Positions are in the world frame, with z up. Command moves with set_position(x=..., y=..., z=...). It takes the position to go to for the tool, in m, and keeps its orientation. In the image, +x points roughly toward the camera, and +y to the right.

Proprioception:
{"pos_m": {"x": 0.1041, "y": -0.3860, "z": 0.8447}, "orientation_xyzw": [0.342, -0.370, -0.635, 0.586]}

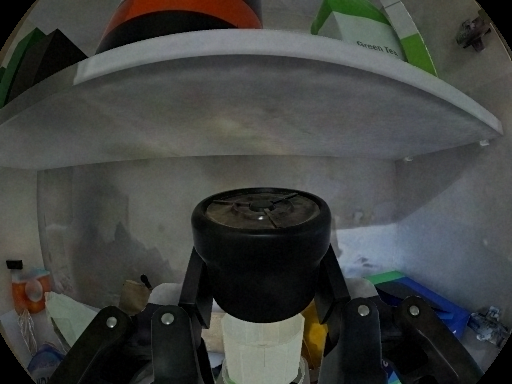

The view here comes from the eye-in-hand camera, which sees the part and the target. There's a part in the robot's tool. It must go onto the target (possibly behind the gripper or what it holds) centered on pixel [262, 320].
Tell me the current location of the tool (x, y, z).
{"x": 0.1041, "y": -0.3860, "z": 0.8447}
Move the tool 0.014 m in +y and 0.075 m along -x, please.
set_position(x=0.0291, y=-0.3720, z=0.8447)
